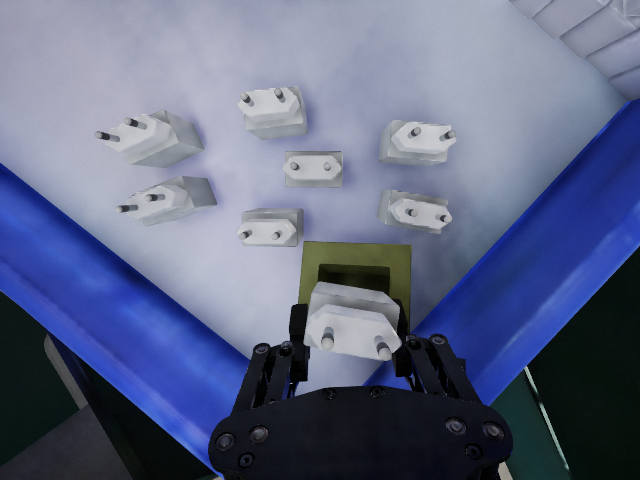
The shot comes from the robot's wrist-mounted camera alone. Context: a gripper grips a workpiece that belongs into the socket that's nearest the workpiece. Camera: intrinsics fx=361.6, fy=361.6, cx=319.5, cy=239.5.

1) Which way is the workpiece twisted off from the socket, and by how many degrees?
Clockwise, 6°
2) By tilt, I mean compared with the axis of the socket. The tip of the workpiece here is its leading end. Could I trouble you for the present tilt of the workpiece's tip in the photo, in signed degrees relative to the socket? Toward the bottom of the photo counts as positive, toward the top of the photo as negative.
-12°
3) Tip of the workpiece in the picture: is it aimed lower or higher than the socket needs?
higher
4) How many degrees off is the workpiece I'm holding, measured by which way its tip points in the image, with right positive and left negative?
-8°
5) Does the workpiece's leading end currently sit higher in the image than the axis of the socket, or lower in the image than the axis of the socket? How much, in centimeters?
1.10 cm lower
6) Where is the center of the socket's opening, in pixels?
(352, 288)
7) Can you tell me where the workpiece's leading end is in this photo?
(347, 307)
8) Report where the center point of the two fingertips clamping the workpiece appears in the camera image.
(346, 321)
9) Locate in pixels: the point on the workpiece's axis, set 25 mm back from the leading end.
(349, 315)
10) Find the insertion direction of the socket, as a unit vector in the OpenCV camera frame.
[0.19, 0.24, 0.95]
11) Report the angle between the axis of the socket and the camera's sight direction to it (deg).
9
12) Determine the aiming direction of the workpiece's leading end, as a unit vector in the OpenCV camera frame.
[0.05, 0.03, 1.00]
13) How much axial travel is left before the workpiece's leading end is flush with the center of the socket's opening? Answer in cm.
Can't tell exactly from nearly end-on: probably 0.00 to 2.00 cm. A side view would settle it.
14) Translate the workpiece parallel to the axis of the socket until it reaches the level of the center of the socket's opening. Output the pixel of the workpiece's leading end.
(349, 308)
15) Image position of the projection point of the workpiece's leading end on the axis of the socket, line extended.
(350, 286)
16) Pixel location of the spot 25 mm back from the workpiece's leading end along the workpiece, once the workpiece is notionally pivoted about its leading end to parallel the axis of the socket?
(341, 303)
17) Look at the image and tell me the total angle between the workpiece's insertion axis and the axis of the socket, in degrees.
15
